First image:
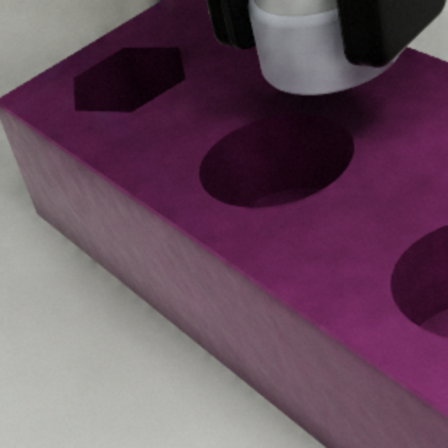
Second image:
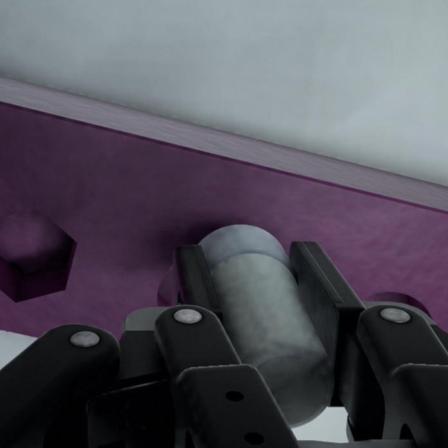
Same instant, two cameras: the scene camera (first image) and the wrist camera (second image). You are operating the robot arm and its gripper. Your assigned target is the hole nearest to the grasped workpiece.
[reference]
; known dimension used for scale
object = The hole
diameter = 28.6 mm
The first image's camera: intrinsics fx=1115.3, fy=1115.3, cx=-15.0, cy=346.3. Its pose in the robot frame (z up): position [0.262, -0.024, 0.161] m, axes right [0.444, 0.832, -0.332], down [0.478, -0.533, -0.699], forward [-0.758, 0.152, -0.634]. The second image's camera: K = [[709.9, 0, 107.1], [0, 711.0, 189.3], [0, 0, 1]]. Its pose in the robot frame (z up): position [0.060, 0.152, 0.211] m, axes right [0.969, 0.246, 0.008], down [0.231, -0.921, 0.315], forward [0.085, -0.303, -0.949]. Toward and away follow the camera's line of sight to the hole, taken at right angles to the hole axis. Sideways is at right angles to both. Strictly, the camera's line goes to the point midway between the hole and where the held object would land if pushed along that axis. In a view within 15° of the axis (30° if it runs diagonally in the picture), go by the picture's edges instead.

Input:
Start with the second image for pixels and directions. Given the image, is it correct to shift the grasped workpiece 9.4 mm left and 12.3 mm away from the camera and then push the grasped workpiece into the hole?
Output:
Yes. It's already straight, so go ahead.

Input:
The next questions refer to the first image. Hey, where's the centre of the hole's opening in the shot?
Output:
(274, 159)

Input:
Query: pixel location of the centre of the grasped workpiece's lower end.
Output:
(331, 55)

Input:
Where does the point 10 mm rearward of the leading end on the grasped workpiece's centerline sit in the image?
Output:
(323, 6)

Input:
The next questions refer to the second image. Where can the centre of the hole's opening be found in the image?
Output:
(208, 298)

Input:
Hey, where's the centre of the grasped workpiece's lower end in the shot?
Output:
(237, 270)

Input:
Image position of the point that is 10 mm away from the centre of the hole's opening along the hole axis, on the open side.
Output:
(214, 315)

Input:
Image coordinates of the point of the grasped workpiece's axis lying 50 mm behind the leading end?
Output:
(284, 386)

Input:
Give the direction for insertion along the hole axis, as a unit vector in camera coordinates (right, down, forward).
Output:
[-0.01, -0.31, 0.95]

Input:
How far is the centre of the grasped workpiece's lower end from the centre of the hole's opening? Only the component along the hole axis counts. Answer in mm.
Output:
13.9 mm

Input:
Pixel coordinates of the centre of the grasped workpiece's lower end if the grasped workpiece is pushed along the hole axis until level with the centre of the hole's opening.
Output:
(227, 248)

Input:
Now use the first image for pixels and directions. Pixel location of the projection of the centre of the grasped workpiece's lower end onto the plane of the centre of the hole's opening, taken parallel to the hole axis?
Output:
(341, 118)
